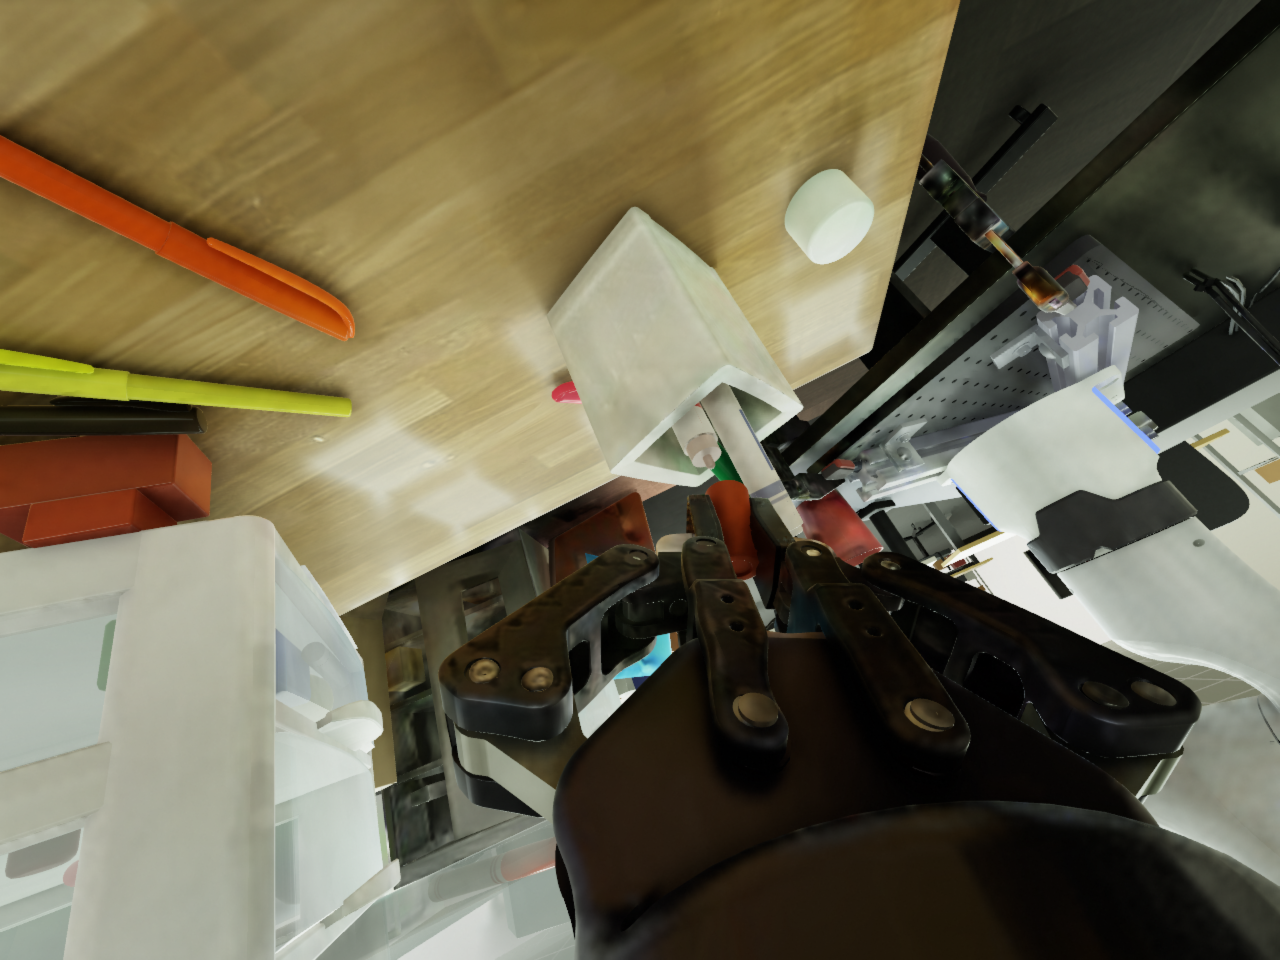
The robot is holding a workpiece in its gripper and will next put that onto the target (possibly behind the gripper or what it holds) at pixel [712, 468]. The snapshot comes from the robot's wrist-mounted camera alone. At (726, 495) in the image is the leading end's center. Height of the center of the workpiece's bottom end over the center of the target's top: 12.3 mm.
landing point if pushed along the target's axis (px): (712, 467)
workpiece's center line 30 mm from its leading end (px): (737, 561)
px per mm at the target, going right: 2.7
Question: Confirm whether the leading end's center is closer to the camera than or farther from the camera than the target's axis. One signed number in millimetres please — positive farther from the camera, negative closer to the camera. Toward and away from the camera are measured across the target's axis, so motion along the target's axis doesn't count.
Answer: -0.2
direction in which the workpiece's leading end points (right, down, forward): [0.02, -0.68, 0.73]
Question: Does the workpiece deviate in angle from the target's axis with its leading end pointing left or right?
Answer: right
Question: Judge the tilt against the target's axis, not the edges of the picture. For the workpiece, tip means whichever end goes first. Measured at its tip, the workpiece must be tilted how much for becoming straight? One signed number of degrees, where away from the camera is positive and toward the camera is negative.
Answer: -26°
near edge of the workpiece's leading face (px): (721, 480)
